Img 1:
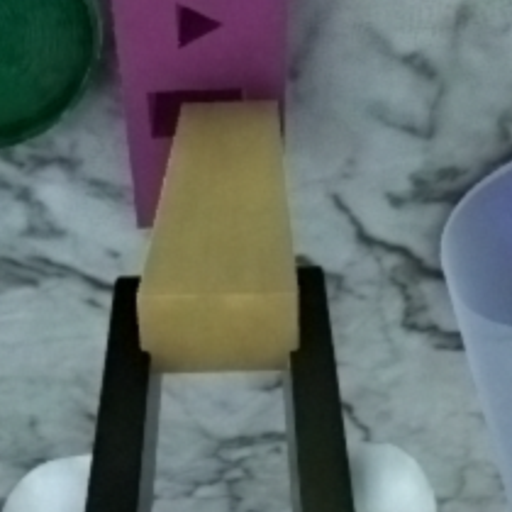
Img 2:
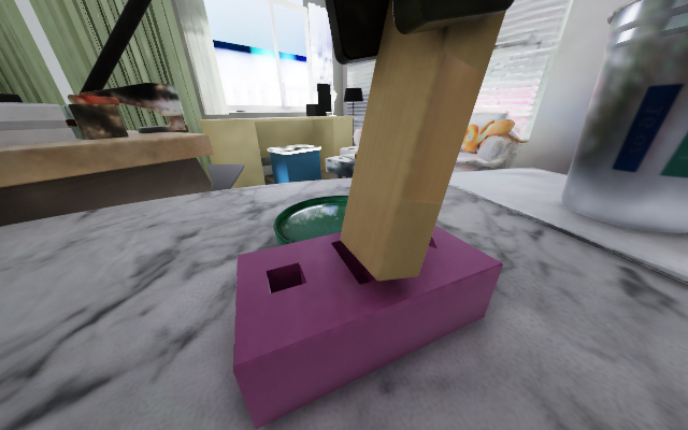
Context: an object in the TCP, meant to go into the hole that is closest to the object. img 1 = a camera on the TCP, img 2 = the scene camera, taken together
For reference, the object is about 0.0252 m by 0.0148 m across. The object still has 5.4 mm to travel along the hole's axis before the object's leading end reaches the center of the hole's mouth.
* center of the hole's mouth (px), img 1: [197, 113]
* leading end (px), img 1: [230, 126]
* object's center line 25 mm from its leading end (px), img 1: [228, 174]
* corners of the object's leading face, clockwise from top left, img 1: [181, 102], [277, 99], [278, 150], [184, 153]
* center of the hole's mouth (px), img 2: [362, 255]
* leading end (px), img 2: [374, 256]
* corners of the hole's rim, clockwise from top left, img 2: [330, 242], [365, 234], [402, 270], [359, 284]
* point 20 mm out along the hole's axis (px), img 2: [364, 205]
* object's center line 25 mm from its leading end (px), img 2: [394, 180]
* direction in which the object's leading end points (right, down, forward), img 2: [-0.19, 0.94, 0.28]
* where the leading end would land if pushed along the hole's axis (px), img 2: [374, 270]
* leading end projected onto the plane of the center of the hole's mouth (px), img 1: [230, 113]

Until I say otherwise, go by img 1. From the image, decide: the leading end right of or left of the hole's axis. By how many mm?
8.9 mm right

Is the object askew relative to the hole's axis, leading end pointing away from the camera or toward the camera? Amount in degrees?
14° away

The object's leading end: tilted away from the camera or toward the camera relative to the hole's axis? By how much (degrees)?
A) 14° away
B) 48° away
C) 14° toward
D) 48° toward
A

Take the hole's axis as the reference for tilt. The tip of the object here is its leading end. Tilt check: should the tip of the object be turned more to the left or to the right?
left

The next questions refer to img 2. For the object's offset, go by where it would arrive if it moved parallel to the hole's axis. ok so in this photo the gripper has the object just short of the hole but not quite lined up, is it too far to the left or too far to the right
too far to the right

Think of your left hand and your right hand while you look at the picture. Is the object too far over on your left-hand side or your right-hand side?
It's too far over on the right-hand side.
